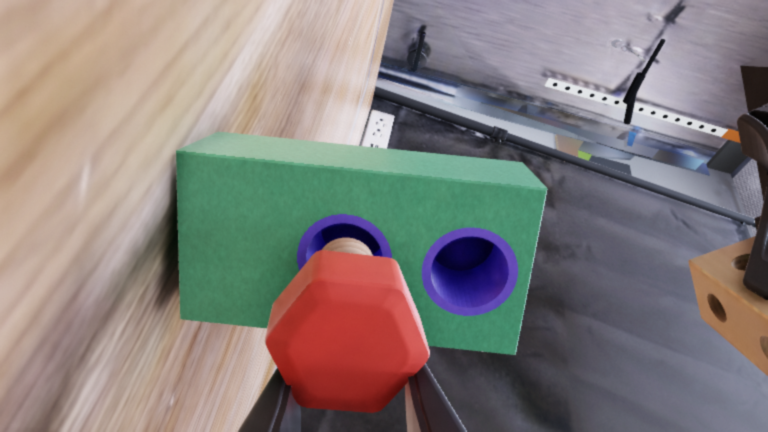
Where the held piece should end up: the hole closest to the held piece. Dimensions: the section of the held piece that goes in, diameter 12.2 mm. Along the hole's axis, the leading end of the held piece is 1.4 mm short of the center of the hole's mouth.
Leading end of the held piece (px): [345, 262]
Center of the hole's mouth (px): [344, 259]
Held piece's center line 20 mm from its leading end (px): [347, 307]
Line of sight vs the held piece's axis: 24°
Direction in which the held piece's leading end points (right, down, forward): [-0.08, -0.33, 0.94]
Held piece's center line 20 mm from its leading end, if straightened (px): [332, 305]
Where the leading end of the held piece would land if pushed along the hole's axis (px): [346, 259]

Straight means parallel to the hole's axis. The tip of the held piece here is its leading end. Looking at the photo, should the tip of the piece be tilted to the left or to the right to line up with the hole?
To the right.

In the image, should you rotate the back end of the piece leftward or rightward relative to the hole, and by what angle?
Leftward, 7°

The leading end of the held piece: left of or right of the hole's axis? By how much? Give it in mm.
0.4 mm right

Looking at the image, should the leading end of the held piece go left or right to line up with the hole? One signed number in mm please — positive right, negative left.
-0.4
